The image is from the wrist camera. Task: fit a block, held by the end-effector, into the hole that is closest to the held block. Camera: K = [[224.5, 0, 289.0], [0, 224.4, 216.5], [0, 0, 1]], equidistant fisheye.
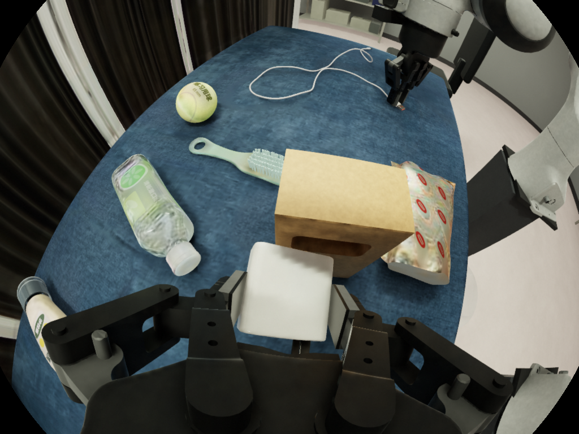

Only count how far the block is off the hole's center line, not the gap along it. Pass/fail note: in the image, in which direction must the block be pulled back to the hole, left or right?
Right
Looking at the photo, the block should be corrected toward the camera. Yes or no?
No
